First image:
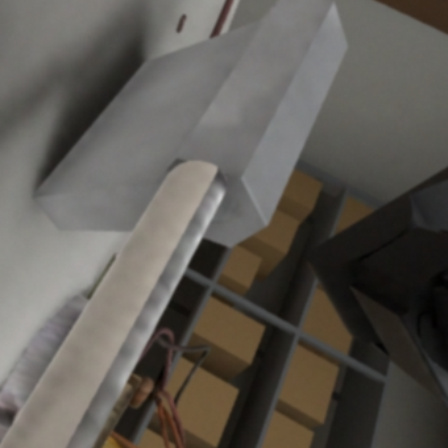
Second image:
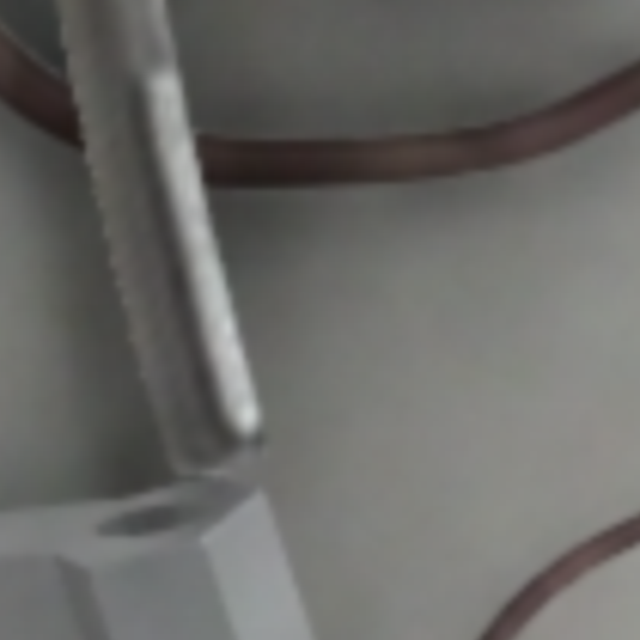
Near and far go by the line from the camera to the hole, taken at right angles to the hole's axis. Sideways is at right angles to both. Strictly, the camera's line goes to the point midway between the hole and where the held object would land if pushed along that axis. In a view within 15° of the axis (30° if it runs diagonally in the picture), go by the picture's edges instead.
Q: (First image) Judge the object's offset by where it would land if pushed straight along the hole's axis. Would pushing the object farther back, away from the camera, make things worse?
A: No
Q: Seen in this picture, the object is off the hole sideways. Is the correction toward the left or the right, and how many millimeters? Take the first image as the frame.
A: Toward the right, 3.4 mm
